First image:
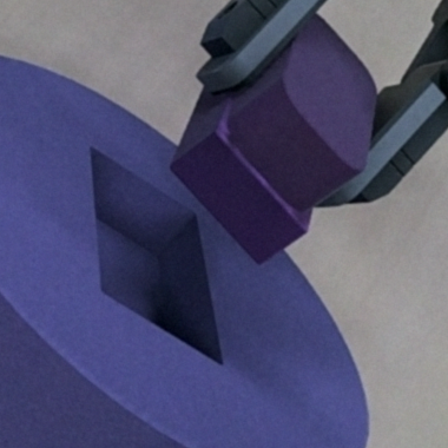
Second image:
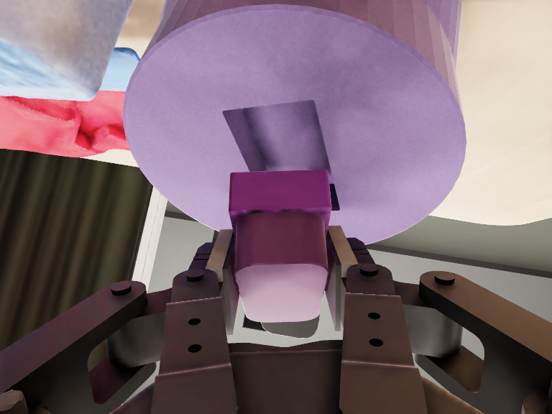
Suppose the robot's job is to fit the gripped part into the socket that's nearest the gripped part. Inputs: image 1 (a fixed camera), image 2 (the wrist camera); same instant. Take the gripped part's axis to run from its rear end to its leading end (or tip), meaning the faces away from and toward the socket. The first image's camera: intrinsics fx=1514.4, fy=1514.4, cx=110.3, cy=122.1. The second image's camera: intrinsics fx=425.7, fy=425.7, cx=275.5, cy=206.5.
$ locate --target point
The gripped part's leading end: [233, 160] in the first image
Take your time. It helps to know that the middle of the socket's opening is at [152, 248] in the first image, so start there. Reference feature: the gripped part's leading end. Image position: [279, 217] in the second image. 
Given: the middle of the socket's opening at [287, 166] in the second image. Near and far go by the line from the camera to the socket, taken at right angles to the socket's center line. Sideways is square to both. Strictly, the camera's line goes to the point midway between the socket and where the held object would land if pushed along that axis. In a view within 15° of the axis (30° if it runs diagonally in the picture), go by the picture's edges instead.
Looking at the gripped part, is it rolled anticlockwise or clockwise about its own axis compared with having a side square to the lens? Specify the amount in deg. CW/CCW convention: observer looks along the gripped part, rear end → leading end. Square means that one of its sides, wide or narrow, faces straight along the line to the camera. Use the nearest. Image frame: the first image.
14° anticlockwise
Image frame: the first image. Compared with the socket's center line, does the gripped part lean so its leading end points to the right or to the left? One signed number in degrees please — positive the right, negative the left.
-10
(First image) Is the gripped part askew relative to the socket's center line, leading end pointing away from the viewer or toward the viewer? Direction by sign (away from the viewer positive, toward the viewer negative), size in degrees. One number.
+4
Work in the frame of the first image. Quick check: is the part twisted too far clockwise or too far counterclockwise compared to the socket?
clockwise
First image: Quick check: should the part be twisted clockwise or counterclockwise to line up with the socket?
counterclockwise
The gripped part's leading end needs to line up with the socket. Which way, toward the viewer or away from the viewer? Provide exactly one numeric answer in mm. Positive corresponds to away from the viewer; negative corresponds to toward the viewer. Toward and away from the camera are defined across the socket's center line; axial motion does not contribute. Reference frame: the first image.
-3.9
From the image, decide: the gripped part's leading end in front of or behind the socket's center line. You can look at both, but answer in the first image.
behind
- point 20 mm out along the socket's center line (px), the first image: [203, 193]
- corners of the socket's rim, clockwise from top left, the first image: [89, 145], [196, 213], [223, 366], [100, 292]
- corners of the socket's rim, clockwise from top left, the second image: [221, 110], [313, 99], [340, 210], [268, 213]
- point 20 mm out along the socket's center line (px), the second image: [281, 202]
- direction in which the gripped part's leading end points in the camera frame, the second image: [-0.02, -0.86, 0.51]
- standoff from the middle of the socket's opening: 30.2 mm
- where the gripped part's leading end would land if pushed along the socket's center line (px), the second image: [289, 160]
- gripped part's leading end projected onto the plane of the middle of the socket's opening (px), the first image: [156, 244]
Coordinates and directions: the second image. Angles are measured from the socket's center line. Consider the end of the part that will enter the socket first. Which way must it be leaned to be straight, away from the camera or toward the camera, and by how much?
Away from the camera, 5°
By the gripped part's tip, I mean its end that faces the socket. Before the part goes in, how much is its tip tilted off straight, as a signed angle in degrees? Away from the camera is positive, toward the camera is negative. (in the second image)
-5°
